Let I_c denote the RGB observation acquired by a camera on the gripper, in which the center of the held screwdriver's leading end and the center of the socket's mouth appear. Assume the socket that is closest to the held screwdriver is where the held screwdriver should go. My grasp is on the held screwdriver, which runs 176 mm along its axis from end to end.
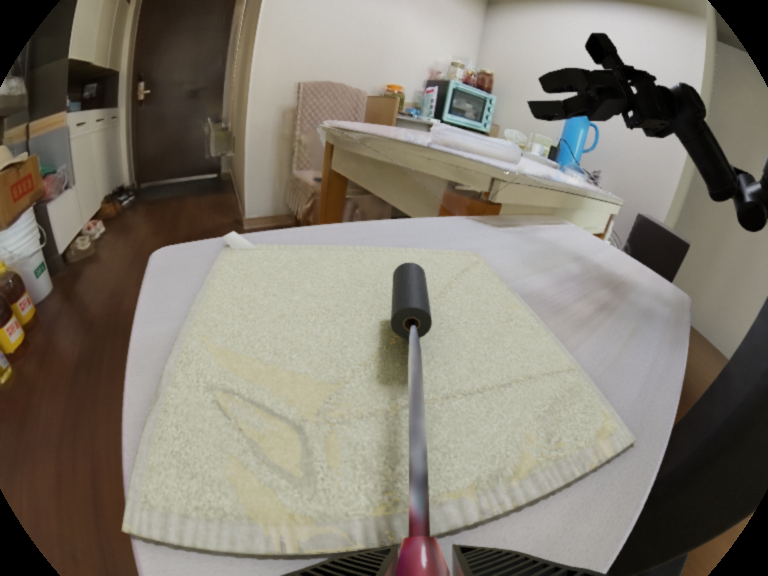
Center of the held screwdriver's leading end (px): (413, 326)
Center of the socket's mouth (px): (411, 324)
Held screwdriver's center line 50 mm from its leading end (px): (415, 412)
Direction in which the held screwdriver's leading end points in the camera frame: [0.06, -0.53, 0.85]
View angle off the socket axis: 38.6 degrees
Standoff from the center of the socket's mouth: 7.3 mm
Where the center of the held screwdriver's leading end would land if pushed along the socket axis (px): (412, 317)
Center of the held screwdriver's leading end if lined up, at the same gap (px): (411, 333)

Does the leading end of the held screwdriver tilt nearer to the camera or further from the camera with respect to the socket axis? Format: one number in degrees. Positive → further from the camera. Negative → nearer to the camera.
-0.2

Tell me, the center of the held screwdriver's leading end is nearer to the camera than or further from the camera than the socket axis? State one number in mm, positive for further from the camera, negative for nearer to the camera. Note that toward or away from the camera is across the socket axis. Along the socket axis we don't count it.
-4.2

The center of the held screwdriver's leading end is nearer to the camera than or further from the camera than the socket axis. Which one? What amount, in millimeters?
Nearer, 4.2 mm

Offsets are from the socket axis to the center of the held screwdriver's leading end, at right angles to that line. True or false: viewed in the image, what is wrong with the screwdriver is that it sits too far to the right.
True

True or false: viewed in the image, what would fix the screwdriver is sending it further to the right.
False
